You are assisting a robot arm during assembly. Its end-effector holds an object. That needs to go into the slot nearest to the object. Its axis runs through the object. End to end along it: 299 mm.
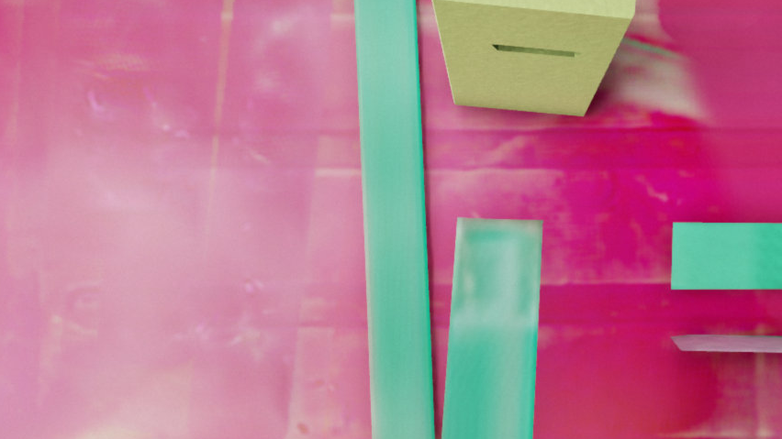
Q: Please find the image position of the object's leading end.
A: (500, 217)
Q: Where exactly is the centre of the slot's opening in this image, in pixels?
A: (536, 51)
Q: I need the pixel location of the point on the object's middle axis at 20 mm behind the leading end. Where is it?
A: (493, 327)
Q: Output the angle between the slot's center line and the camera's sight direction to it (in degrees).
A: 69 deg
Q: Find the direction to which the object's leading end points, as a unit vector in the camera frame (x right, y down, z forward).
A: [0.06, -0.98, 0.18]
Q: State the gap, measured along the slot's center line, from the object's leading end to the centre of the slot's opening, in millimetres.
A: 33.2 mm
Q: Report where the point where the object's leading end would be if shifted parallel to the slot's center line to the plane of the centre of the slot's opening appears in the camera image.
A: (515, 36)
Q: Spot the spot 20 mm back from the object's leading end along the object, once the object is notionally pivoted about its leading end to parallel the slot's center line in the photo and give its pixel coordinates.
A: (491, 327)
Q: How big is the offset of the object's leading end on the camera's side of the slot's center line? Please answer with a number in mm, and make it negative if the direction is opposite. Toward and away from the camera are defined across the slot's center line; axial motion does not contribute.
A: 6.2
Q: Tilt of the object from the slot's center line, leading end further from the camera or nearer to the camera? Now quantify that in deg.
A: Further, 9 deg
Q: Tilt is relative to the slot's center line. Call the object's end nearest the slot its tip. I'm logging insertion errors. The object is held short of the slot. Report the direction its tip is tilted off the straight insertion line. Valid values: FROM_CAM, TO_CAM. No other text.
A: FROM_CAM
